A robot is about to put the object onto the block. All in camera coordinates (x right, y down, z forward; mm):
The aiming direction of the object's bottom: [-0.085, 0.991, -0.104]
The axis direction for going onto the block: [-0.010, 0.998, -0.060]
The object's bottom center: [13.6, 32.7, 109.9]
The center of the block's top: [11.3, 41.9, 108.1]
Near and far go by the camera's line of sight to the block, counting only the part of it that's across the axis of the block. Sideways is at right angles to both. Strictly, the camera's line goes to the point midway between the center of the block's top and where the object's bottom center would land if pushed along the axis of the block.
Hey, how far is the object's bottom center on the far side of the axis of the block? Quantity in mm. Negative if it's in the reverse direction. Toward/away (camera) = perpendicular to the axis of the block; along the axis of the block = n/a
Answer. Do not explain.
1.4

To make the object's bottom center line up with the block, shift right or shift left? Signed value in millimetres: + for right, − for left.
-2.0

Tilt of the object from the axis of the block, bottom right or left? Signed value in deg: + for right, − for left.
-4

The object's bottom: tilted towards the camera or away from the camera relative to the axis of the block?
Towards
